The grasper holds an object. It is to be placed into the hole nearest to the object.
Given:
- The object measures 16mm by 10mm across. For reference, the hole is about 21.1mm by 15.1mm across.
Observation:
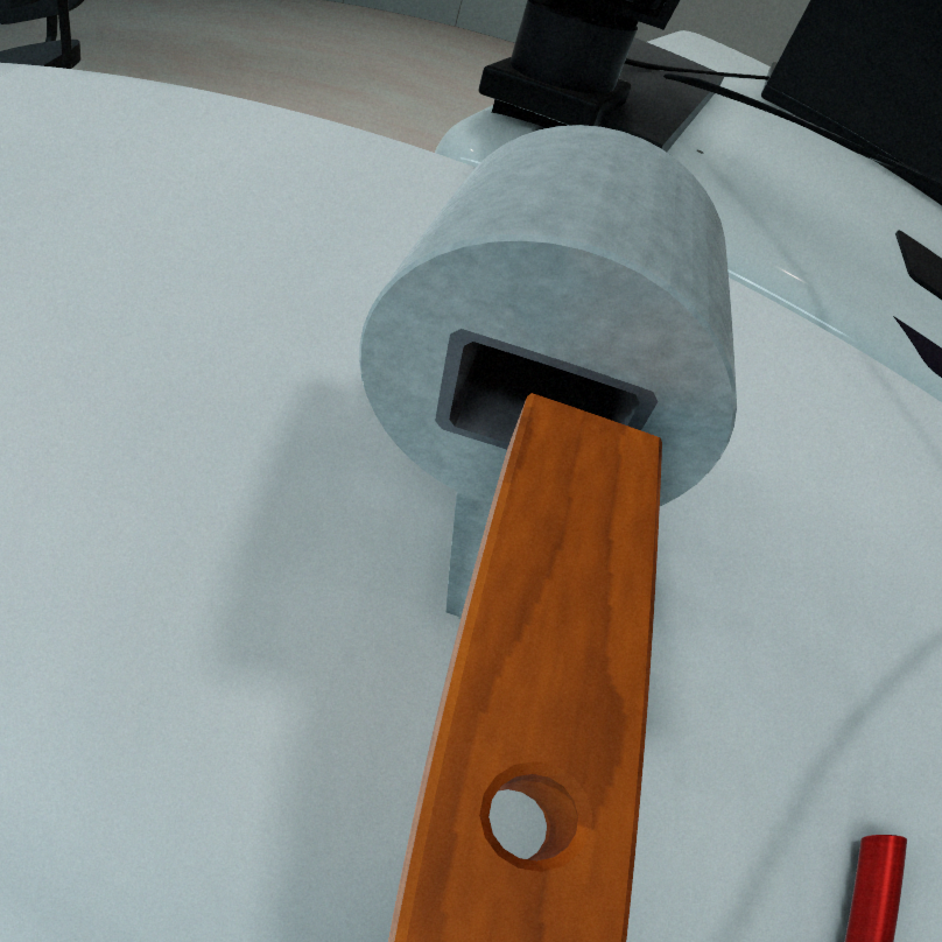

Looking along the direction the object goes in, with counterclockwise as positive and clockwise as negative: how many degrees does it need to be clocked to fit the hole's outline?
2°
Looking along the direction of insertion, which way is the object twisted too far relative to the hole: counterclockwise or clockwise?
clockwise
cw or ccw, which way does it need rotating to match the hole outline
ccw
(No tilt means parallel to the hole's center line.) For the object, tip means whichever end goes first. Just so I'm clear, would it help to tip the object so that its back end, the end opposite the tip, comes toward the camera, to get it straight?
No
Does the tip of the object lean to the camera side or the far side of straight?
It leans to the far side, by 3°.
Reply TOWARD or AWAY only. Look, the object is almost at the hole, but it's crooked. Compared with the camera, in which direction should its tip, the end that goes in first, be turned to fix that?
TOWARD
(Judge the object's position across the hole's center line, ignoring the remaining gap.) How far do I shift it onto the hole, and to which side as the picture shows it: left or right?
6 mm to the left
